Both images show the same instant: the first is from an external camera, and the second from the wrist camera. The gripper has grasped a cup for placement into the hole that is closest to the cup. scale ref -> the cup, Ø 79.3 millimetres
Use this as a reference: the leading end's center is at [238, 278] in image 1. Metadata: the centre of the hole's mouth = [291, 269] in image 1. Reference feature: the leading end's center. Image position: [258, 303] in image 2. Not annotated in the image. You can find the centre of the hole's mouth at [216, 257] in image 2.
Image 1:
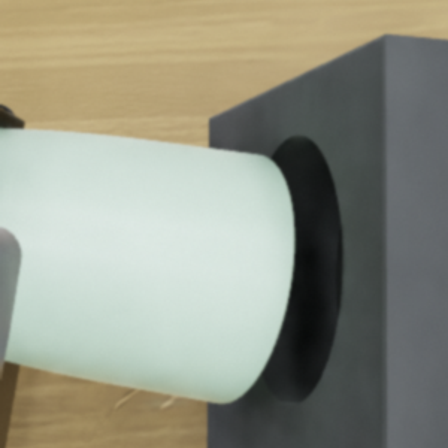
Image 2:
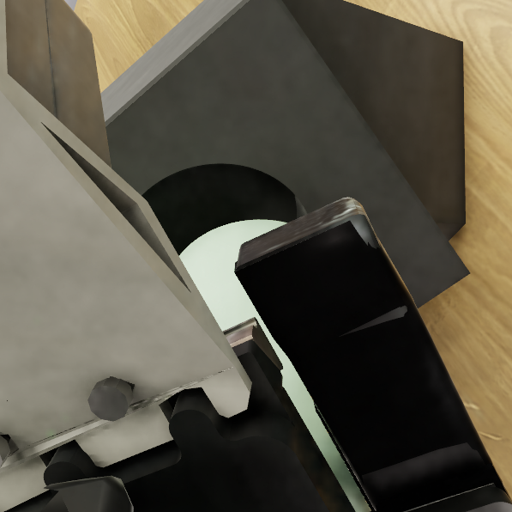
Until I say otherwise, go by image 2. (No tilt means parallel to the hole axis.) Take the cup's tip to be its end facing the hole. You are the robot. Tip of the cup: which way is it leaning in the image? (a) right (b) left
a
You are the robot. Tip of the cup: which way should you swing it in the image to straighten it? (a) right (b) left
b
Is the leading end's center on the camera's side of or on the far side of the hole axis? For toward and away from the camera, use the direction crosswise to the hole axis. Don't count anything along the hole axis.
Far side
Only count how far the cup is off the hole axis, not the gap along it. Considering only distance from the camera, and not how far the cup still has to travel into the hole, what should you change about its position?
Move it closer to the camera
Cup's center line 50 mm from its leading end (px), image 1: [83, 253]
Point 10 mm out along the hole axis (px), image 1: [259, 268]
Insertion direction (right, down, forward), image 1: [0.90, 0.03, 0.44]
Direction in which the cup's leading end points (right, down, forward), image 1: [0.85, 0.16, 0.51]
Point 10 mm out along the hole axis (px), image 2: [219, 270]
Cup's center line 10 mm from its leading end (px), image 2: [259, 317]
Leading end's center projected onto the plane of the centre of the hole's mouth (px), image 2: [255, 292]
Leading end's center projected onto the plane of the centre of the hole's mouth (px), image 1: [264, 278]
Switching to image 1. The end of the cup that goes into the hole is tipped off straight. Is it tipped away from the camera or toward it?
away
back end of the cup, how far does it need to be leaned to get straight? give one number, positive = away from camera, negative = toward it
+4.7°
